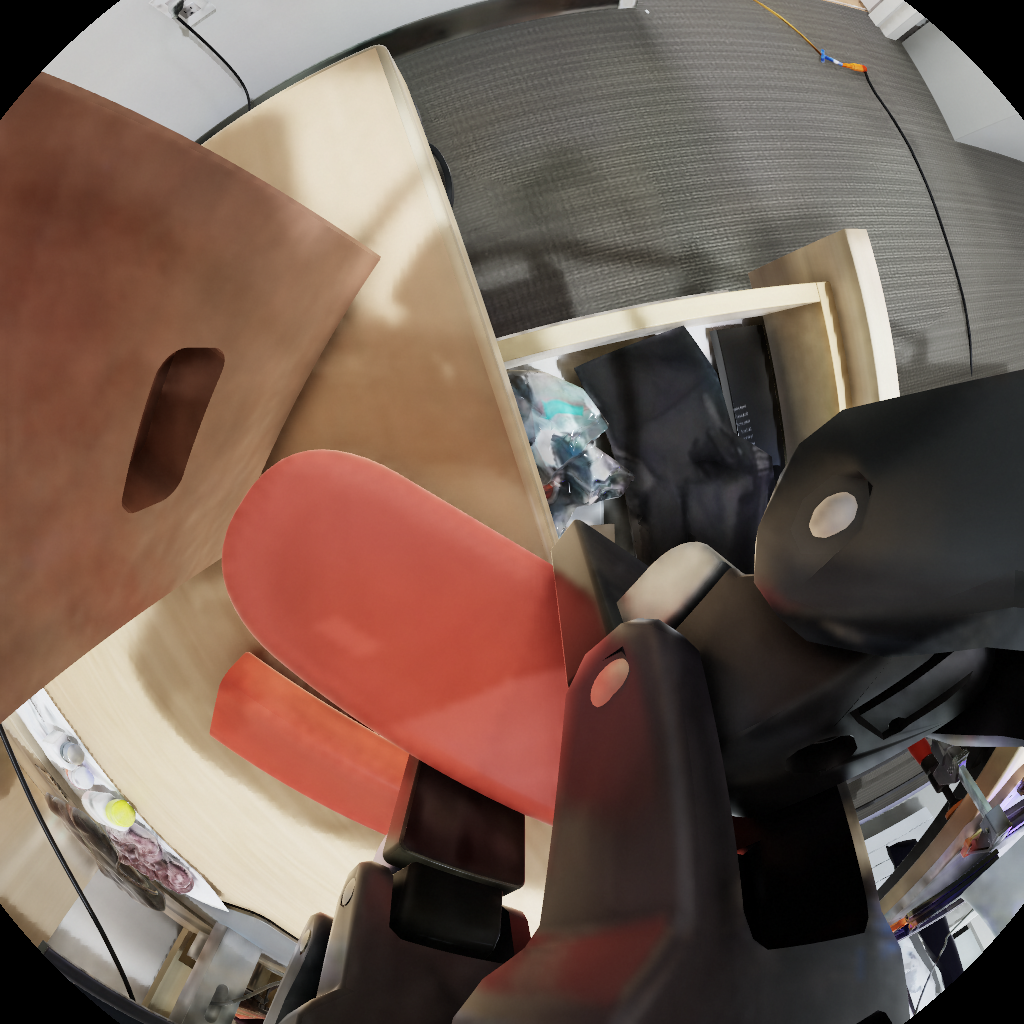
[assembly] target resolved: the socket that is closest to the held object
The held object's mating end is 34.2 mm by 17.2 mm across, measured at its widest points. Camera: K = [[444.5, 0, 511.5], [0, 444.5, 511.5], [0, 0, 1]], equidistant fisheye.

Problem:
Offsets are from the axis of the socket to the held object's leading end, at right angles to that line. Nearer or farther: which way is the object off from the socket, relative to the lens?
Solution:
Nearer
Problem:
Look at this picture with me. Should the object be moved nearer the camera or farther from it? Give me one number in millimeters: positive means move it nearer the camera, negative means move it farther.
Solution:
-1.6 mm
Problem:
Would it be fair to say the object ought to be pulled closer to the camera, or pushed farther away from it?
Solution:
pushed
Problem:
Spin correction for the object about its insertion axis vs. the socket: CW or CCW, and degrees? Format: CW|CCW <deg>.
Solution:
CCW 26.4
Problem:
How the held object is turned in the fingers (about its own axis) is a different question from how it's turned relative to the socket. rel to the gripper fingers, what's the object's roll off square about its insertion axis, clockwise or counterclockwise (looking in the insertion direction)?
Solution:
clockwise
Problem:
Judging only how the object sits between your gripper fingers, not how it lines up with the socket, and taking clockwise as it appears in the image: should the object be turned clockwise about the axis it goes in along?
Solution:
No
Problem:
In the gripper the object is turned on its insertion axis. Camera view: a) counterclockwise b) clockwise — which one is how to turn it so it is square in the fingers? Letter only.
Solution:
a
